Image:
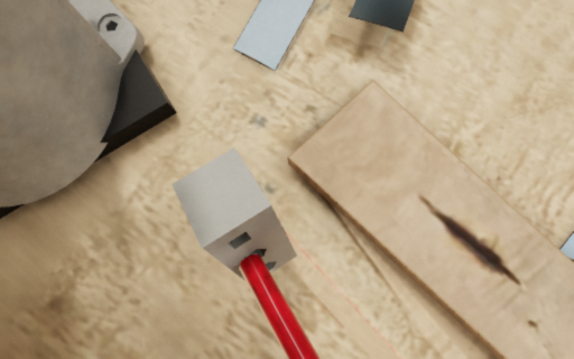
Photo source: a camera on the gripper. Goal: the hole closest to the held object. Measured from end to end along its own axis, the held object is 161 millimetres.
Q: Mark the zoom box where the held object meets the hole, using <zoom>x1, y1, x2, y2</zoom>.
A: <zoom>220, 230, 340, 350</zoom>
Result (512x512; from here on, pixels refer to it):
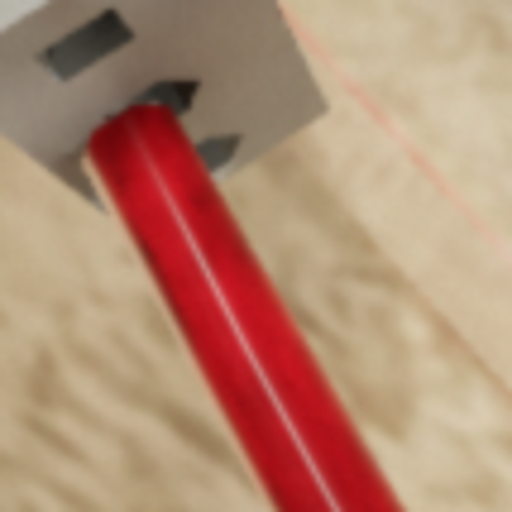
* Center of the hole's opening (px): (147, 113)
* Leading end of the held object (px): (121, 125)
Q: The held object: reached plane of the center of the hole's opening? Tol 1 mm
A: Yes
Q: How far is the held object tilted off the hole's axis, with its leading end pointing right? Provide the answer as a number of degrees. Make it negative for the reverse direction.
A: -0.5
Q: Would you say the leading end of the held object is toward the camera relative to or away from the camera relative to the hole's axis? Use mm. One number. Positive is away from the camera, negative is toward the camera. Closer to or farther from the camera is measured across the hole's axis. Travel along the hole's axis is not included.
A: -2
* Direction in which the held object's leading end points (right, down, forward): [-0.51, -0.71, 0.48]
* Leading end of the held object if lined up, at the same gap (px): (149, 116)
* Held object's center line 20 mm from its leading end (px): (225, 313)
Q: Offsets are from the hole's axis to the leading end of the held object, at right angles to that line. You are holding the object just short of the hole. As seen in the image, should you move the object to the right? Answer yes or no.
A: Yes
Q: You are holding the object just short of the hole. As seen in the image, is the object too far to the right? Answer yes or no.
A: No
